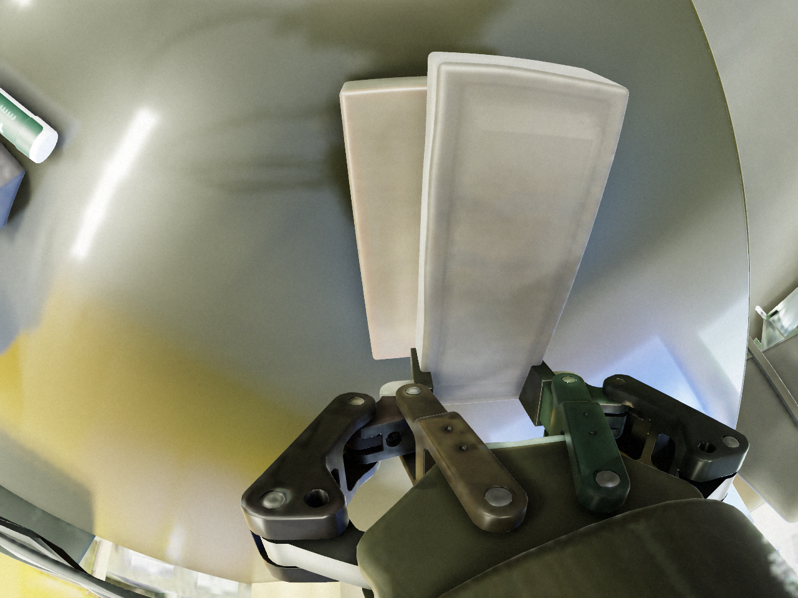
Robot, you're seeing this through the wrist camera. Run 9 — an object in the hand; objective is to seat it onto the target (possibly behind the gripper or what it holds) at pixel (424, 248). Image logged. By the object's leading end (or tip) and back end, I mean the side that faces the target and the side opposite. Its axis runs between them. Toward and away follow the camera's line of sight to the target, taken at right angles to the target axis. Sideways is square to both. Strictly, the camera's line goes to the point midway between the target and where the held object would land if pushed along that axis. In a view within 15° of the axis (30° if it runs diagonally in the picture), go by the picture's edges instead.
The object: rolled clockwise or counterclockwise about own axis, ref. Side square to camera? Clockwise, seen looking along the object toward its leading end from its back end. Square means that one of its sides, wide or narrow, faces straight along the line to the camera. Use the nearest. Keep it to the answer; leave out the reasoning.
Clockwise
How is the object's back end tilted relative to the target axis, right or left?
Left
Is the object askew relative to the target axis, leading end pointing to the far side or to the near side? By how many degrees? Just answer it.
Near side, 2°
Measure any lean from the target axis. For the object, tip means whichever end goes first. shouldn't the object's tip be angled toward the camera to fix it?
no
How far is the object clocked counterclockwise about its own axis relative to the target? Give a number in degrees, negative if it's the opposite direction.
-3
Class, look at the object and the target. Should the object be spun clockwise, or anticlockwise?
anticlockwise
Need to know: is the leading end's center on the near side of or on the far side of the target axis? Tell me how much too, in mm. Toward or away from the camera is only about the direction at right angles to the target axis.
Near side, 0.5 mm
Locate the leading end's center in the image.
(486, 243)
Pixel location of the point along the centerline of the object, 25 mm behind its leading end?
(503, 289)
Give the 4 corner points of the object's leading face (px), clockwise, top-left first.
(425, 50), (586, 68), (513, 354), (414, 359)
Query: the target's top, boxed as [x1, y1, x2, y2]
[337, 84, 498, 361]
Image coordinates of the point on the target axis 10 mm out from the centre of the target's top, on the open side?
(427, 263)
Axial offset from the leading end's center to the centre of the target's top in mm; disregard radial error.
11.4 mm
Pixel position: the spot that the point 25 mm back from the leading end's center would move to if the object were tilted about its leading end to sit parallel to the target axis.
(507, 285)
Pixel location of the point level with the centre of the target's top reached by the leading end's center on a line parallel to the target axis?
(478, 227)
